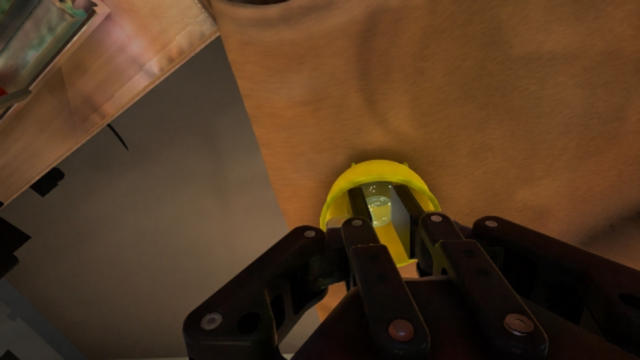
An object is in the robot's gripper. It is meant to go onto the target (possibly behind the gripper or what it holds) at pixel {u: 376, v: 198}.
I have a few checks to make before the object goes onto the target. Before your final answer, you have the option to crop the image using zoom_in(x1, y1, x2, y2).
zoom_in(340, 160, 440, 260)
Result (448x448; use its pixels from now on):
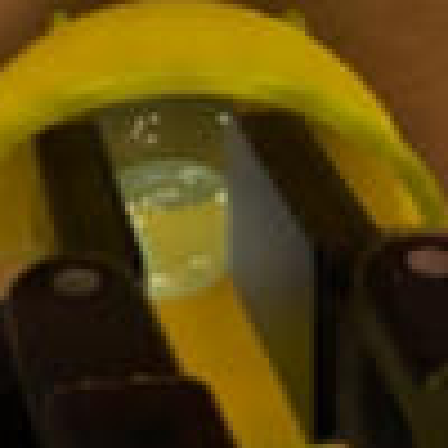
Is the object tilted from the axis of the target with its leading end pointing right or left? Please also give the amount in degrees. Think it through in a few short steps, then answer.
Leading end at (156, 216)
10 mm back along its center line: (172, 274)
If it were straight, that would be at (161, 269)
The difference has a component of 10.2 px right
At about 8.86 px/mm, that's 10.2 / 8.86 = 1.2 mm
Its tail end leans asin(1.2 / 10) = 7° that way, so its leading end points left
Answer: 7° left
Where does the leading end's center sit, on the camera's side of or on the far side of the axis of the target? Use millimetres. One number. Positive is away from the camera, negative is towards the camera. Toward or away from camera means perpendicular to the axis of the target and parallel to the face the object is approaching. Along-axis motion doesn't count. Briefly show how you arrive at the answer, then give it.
Leading end at (156, 216), target at (164, 170)
Gap along the axis ≈ 5.6 mm
Pushed straight on, it lands at (154, 189)
Its miss has a component of 17.9 px away from the camera
Scale that way ≈ 6.62 px/mm
Offset = 17.9 / 6.62 = 2.7 mm
Answer: 2.7
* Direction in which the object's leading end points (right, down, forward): [-0.05, -0.59, 0.80]
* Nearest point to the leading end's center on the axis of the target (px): (167, 197)
